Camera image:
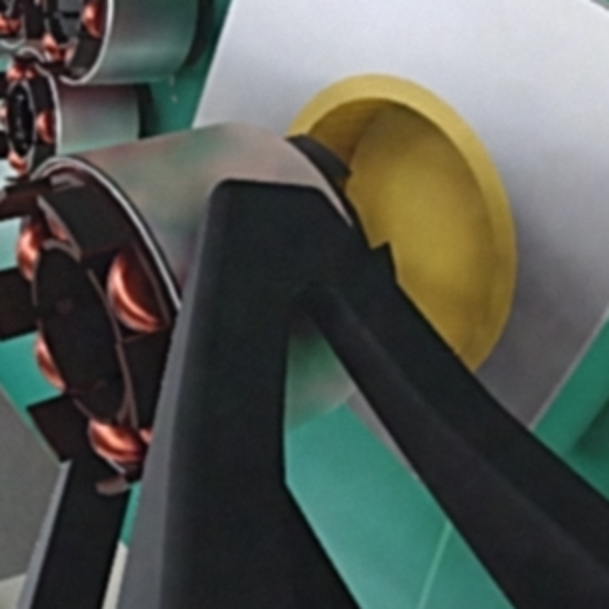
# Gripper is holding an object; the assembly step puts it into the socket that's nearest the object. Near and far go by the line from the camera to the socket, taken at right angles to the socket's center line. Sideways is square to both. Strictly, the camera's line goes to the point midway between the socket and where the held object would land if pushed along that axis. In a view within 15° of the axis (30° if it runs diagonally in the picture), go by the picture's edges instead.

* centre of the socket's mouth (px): (376, 239)
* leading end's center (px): (295, 259)
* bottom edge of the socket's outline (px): (411, 375)
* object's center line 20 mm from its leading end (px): (186, 298)
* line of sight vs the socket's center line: 45 deg
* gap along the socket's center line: 21.1 mm
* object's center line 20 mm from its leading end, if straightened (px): (184, 284)
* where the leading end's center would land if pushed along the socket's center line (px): (390, 236)
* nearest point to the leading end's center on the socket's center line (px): (282, 262)
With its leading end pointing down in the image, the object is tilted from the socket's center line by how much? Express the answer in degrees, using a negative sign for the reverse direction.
-6
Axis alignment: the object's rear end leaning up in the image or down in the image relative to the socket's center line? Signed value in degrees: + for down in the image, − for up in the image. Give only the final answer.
6
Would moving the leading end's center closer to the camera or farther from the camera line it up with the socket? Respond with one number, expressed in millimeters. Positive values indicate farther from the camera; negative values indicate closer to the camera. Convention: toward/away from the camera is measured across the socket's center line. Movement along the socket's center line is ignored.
3.2
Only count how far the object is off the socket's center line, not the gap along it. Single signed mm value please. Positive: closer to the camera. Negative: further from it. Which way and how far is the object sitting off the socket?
3.2
